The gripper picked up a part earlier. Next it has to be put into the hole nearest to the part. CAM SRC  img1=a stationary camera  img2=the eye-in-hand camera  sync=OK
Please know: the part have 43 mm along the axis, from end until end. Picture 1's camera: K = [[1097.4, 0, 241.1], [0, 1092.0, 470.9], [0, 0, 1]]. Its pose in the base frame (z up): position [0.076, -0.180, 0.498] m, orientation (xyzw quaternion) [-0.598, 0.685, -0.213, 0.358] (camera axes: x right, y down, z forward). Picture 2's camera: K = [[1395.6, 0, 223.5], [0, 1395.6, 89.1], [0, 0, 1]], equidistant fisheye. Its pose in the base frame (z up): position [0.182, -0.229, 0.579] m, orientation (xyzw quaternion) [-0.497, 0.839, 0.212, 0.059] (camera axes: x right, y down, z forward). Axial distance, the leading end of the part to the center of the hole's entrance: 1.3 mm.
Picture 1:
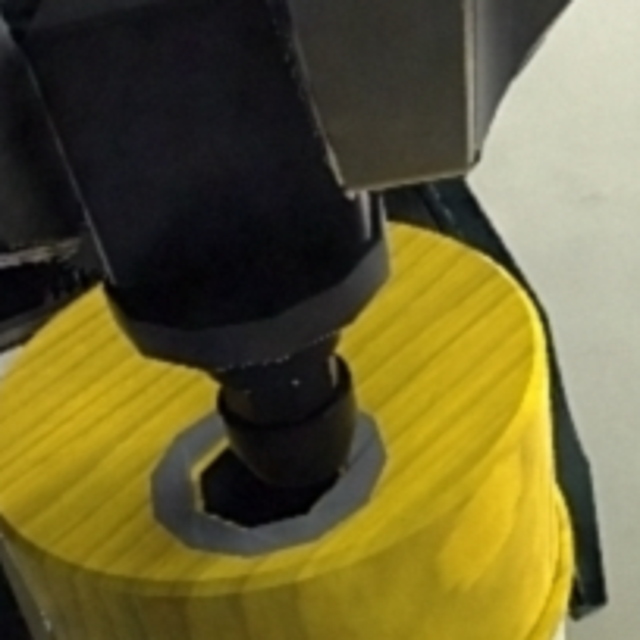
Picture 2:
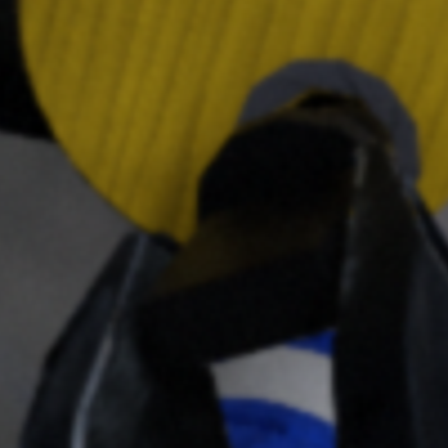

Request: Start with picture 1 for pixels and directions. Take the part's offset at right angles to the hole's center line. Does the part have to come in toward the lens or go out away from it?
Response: out
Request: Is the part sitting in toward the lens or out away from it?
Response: in
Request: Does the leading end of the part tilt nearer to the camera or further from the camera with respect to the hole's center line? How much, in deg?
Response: 1° further
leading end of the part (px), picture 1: [301, 451]
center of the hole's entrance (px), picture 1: [265, 467]
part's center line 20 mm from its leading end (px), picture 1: [249, 271]
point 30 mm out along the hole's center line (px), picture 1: [176, 179]
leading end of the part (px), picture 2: [351, 143]
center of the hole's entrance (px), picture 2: [326, 150]
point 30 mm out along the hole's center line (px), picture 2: [250, 254]
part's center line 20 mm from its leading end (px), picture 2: [307, 213]
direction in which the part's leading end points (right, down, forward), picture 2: [0.31, -0.32, 0.90]
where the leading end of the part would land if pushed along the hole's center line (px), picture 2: [354, 139]
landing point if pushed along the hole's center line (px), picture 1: [304, 462]
